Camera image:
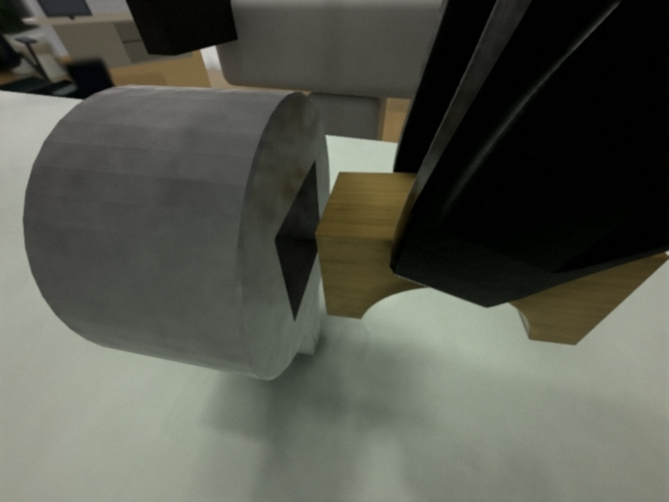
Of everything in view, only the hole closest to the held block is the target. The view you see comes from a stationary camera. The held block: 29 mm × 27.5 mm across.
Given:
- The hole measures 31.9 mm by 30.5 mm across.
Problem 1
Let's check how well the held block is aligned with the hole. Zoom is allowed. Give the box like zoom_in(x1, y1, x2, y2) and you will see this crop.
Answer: zoom_in(220, 20, 550, 350)
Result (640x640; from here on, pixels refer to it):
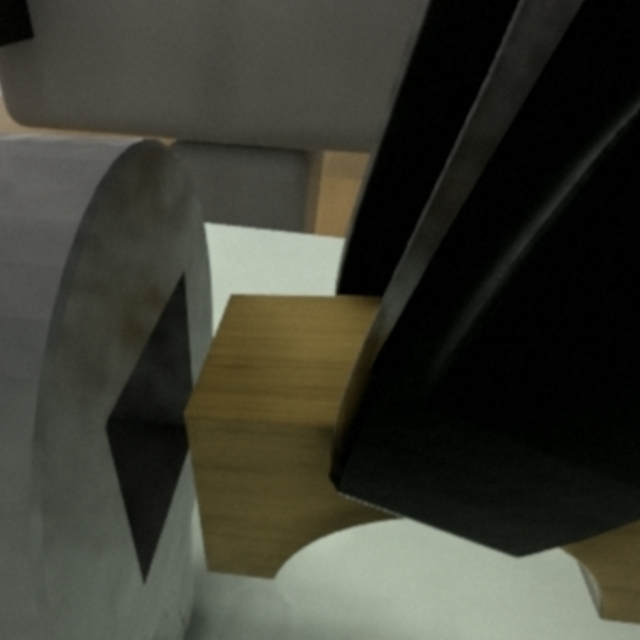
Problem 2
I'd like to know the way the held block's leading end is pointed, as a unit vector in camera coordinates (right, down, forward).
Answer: [-0.98, -0.08, 0.18]
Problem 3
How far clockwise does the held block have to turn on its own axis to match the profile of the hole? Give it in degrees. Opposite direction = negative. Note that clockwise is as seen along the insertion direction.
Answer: -4
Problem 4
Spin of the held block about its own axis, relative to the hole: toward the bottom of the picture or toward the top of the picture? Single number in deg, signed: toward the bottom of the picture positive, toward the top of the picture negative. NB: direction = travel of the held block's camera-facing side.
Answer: -4
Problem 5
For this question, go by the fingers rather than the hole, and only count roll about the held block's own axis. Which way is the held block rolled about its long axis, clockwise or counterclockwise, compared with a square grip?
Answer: Clockwise
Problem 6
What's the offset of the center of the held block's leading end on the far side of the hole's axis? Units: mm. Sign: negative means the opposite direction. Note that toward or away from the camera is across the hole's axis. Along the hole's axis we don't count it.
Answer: 2.8
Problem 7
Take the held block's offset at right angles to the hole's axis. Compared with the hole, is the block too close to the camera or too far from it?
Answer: Too far
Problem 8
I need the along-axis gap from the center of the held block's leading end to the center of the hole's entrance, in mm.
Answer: 7.1 mm
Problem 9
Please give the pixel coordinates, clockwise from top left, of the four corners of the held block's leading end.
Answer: (231, 292), (239, 437), (205, 573), (182, 416)
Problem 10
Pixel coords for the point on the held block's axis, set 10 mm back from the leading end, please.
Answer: (290, 435)
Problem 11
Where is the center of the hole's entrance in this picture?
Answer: (164, 427)
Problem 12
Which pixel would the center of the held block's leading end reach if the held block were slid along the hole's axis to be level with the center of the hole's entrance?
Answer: (169, 424)
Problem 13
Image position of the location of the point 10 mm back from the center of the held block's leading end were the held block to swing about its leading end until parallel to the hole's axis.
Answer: (290, 438)
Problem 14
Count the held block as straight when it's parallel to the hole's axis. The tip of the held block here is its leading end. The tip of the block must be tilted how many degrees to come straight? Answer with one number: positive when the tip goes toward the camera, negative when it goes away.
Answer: +2°
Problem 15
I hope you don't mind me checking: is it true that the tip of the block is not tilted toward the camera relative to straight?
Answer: Yes
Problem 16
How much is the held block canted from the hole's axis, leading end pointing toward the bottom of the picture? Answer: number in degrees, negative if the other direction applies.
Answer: 3
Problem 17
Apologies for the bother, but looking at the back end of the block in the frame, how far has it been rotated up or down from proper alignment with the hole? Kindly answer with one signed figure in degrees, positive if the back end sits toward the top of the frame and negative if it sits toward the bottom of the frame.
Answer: +3°
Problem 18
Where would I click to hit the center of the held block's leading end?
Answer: (218, 430)
